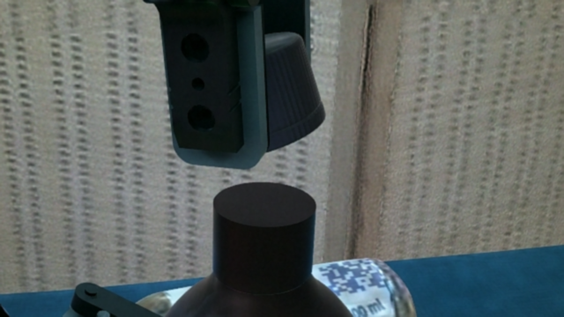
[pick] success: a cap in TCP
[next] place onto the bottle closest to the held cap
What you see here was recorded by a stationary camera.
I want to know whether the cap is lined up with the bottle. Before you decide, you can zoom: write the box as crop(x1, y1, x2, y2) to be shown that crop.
crop(180, 90, 360, 270)
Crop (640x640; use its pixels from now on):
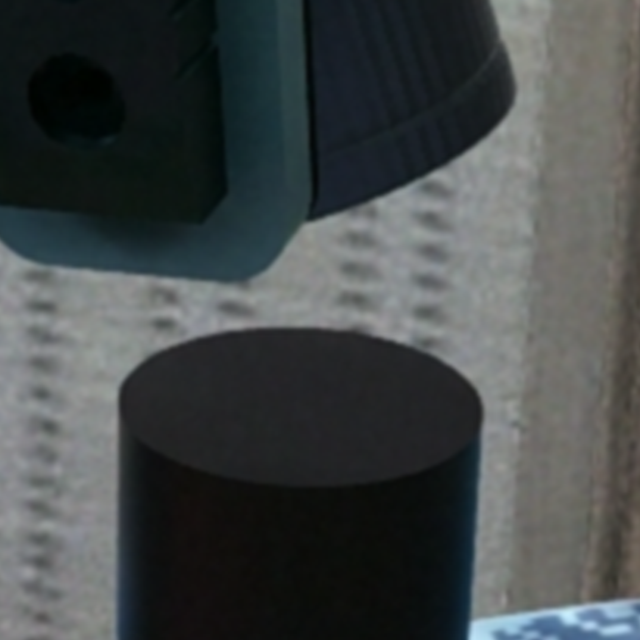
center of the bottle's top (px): [301, 400]
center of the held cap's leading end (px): [304, 157]
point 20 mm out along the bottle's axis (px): [313, 155]
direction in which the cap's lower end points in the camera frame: [0.28, 0.90, 0.33]

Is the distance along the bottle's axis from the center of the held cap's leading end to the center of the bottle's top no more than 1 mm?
no
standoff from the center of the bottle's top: 20 mm
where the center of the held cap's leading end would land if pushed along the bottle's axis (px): [292, 399]

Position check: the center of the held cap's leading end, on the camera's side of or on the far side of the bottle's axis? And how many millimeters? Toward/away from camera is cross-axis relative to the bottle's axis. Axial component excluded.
0 mm

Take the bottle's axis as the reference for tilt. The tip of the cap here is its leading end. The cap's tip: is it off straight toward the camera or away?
Toward, by 2.7°.

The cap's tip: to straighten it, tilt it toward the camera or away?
Away, by 2.7°.
